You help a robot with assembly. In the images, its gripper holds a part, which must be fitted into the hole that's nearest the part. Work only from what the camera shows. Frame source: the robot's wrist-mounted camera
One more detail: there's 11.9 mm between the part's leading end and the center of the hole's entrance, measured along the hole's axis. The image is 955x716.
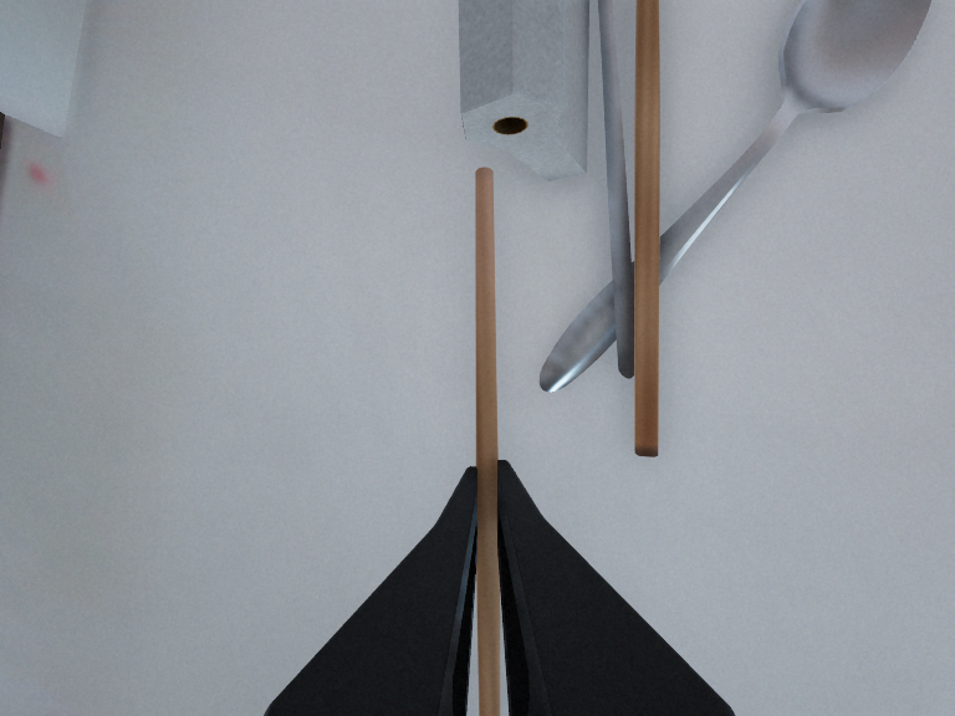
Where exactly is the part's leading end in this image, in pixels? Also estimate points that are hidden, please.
(484,168)
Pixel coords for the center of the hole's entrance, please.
(510,126)
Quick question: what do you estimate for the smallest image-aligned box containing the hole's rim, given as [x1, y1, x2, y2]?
[494, 117, 526, 134]
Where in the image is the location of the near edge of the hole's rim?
(510,117)
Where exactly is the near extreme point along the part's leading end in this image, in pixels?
(483,166)
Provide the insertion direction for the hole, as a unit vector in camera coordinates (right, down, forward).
[-0.02, -0.99, -0.11]
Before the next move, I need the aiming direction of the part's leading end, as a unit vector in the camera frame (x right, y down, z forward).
[-0.01, -0.98, -0.22]
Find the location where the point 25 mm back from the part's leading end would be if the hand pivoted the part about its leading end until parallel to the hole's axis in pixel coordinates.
(485,270)
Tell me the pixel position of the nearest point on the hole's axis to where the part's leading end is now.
(510,174)
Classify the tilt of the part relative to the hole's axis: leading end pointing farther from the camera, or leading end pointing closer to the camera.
Closer
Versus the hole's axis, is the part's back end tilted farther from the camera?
Yes
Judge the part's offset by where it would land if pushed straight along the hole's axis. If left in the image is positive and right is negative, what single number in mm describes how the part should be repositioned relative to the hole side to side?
-6.8 mm
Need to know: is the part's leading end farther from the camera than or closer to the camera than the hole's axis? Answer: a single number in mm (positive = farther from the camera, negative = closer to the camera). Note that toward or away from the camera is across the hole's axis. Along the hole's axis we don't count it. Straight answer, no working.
-4.4
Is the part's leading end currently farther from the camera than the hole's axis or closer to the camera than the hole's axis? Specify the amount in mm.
4.4 mm closer
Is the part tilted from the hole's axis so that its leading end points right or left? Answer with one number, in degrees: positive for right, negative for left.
1
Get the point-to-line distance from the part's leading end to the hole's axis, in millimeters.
8.1
